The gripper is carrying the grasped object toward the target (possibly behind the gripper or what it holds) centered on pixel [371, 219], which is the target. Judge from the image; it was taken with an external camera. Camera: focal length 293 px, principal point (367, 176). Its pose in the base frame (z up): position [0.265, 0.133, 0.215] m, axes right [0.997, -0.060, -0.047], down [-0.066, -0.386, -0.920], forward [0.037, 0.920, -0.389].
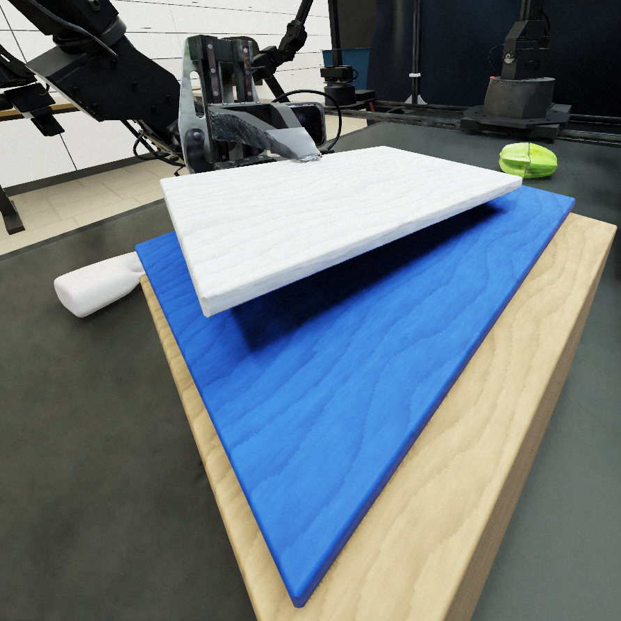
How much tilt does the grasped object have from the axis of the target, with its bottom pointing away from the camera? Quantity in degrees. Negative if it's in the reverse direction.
-6

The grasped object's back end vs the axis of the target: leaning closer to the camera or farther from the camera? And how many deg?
6° farther

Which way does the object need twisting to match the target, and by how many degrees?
Counterclockwise, 7°

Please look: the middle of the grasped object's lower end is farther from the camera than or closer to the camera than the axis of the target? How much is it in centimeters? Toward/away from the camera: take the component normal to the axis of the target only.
0.3 cm farther

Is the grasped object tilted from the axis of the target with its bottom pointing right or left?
Left

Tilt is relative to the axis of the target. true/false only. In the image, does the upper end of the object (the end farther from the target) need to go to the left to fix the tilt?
true

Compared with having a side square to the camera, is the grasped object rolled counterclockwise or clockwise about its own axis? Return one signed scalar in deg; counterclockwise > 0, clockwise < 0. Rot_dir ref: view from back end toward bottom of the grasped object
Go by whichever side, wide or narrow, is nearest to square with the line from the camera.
34

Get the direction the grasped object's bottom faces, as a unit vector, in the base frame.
[-0.06, -0.11, -0.99]

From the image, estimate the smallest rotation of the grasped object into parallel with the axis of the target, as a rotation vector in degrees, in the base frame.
[6, -3, 0]

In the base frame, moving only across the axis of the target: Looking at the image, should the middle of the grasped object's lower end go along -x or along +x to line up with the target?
+x

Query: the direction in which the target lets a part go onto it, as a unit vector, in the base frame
[0.00, 0.00, -1.00]

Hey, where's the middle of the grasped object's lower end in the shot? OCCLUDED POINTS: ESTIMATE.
(345, 190)

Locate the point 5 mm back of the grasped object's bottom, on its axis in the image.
(345, 179)

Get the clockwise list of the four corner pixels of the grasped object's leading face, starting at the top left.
(161, 191), (383, 153), (521, 189), (205, 322)

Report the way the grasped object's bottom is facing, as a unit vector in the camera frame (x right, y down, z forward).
[0.00, 0.96, 0.29]

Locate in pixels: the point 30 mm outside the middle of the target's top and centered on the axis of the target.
(368, 159)

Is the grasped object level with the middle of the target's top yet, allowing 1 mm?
No

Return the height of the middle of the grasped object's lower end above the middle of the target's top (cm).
1.5

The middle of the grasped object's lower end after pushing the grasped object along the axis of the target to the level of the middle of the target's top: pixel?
(347, 217)
